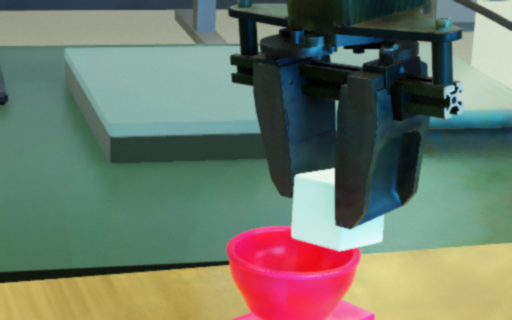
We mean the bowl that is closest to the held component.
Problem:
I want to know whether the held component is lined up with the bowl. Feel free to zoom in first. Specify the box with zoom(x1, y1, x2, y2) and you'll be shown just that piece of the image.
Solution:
zoom(190, 10, 500, 320)
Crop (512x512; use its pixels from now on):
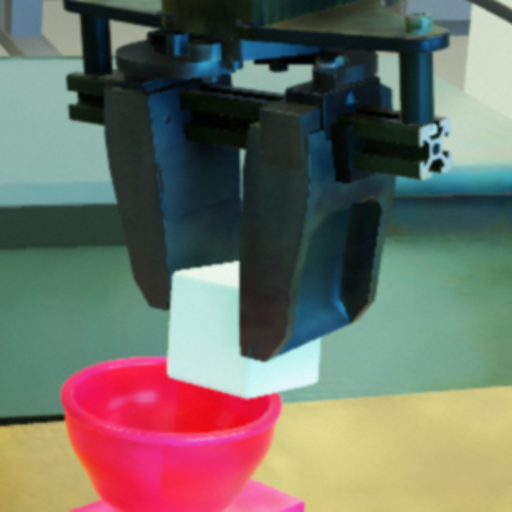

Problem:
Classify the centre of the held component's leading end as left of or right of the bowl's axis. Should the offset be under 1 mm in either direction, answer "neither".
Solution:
right

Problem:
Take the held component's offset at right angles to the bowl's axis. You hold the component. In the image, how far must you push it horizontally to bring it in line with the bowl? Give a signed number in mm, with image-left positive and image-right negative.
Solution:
+15 mm

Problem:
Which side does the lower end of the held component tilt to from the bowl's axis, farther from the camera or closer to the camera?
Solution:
closer

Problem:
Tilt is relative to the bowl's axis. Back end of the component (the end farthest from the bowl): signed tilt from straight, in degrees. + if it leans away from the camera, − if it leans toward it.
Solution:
7.1°

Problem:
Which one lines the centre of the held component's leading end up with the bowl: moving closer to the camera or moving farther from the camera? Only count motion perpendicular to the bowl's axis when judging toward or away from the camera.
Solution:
closer

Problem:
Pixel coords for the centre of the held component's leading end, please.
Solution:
x=242, y=381

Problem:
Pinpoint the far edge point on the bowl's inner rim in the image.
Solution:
x=175, y=360

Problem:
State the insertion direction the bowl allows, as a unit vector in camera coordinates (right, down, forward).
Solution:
[-0.04, 0.95, 0.30]

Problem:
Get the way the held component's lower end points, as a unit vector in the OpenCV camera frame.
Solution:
[-0.05, 0.98, 0.18]

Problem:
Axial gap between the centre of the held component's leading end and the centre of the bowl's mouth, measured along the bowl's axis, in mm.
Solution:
3 mm

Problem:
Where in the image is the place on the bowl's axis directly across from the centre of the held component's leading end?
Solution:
x=172, y=380

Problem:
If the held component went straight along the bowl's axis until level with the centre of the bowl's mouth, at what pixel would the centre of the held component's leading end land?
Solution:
x=241, y=395
